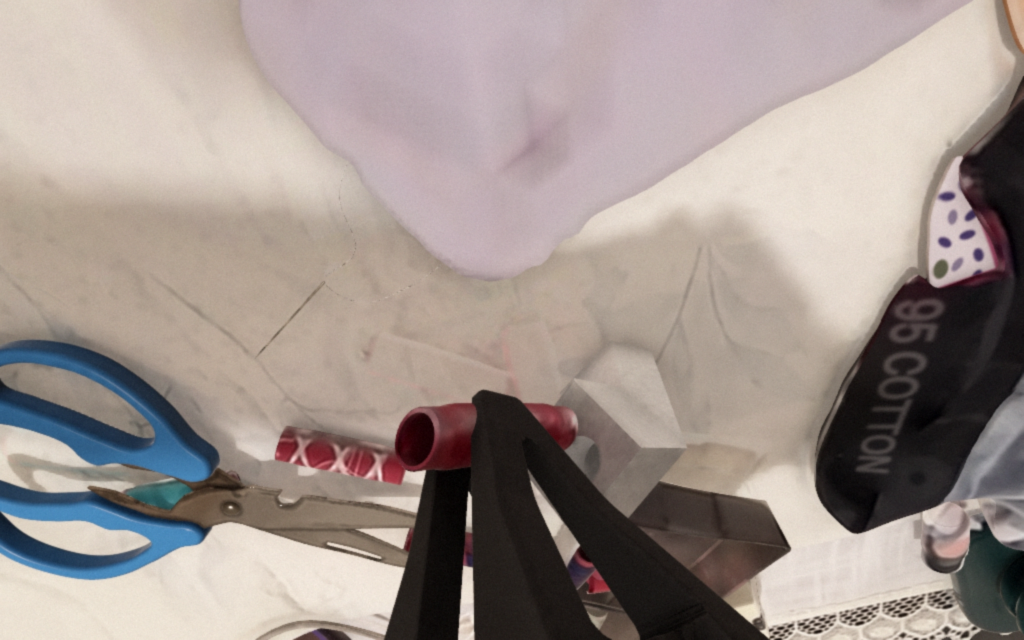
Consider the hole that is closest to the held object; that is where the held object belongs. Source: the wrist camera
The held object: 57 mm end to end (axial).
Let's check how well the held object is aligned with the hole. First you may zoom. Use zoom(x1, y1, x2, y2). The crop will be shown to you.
zoom(440, 300, 700, 560)
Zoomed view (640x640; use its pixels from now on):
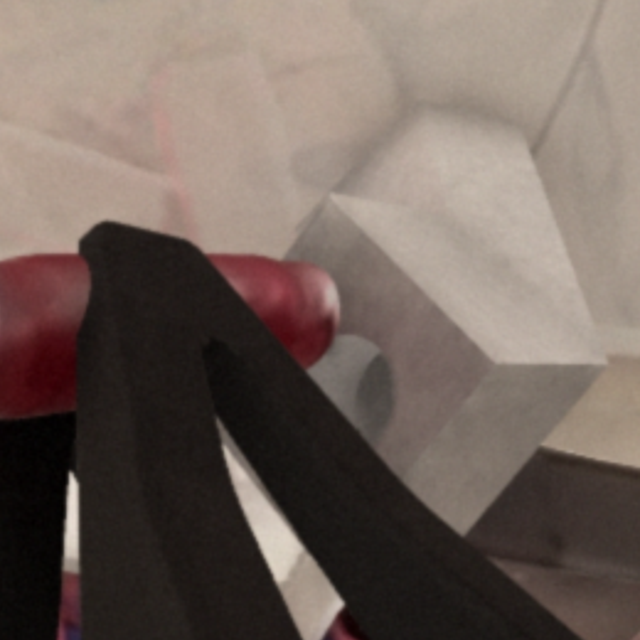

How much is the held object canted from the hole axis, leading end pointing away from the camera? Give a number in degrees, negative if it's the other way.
+1

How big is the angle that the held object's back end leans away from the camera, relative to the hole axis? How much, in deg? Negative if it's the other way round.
-1

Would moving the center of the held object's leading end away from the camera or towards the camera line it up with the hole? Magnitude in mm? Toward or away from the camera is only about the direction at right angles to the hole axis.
2.0 mm towards

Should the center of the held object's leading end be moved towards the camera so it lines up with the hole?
yes

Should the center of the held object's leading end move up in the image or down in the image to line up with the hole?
down

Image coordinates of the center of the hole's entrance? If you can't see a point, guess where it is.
(337, 400)

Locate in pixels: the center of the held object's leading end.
(292, 318)

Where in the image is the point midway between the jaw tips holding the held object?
(89, 276)

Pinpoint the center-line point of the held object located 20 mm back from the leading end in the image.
(194, 325)

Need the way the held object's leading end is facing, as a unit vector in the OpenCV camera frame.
[0.61, 0.12, 0.78]

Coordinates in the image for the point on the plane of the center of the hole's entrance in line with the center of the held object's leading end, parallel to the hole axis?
(323, 319)

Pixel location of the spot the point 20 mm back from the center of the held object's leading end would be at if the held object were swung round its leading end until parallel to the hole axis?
(191, 312)

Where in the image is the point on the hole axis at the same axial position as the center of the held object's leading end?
(306, 401)
